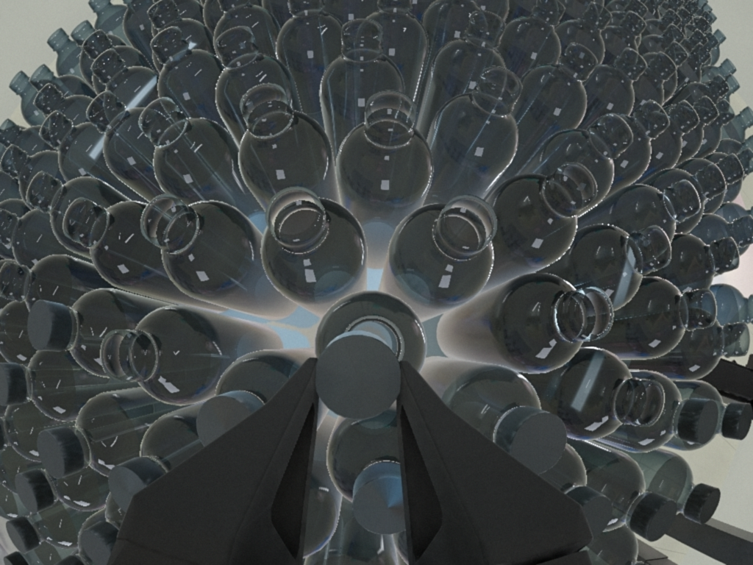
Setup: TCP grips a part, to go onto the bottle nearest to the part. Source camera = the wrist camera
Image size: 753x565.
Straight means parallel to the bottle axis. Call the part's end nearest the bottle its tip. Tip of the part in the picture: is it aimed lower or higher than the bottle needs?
higher
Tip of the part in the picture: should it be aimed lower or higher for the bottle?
lower
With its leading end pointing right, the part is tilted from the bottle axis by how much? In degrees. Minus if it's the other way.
-1.0
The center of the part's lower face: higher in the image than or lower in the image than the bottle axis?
Lower
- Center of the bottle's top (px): [372, 347]
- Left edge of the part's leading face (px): [319, 368]
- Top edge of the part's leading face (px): [358, 330]
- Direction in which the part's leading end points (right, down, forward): [-0.05, 0.06, 1.00]
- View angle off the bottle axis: 1.3°
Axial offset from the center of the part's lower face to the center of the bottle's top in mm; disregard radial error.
Unclear from nearly end-on: probably 0 to 7 mm. A side view would settle it.
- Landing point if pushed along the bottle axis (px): [358, 367]
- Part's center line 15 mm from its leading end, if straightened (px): [357, 372]
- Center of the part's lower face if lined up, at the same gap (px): [373, 347]
